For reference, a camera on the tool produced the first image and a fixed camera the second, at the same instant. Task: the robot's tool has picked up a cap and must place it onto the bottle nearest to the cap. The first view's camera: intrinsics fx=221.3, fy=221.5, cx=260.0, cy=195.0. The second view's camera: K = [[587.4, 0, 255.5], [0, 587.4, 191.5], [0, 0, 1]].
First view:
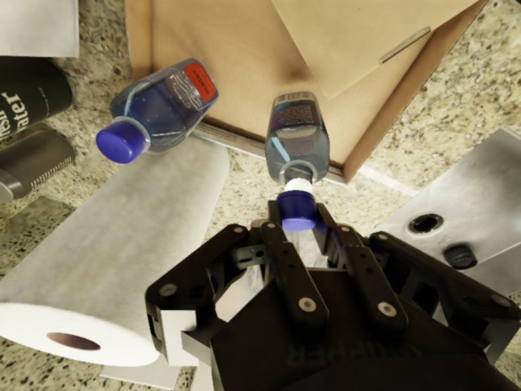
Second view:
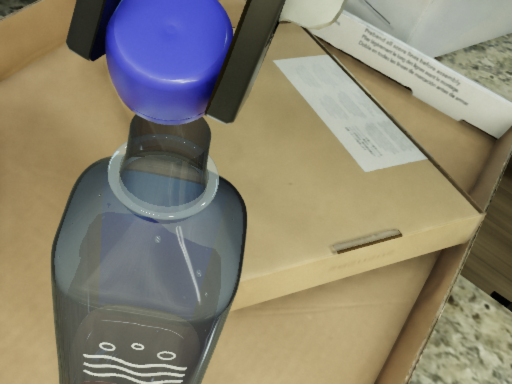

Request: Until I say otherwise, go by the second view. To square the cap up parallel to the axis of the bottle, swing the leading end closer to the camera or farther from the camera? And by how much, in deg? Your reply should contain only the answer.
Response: Closer, 23°
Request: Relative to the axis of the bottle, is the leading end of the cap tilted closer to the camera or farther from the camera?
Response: Farther
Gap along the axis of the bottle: 1.60 cm
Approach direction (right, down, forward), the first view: [0.10, -0.64, 0.76]
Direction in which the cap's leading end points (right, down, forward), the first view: [0.05, -0.89, 0.44]
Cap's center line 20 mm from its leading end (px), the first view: [295, 223]
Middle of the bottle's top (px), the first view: [298, 189]
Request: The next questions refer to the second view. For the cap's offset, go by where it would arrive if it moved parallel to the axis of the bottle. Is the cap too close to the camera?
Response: No.
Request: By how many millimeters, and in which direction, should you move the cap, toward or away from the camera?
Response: 4.3 mm toward the camera
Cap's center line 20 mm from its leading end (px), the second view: [170, 33]
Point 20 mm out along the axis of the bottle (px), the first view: [299, 205]
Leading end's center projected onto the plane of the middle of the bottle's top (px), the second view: [163, 118]
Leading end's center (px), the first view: [295, 198]
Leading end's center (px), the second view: [170, 74]
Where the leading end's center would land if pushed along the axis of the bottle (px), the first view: [294, 185]
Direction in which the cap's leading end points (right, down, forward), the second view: [-0.15, 0.28, 0.95]
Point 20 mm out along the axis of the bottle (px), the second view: [180, 75]
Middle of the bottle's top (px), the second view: [171, 130]
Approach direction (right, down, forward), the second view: [-0.22, 0.62, 0.75]
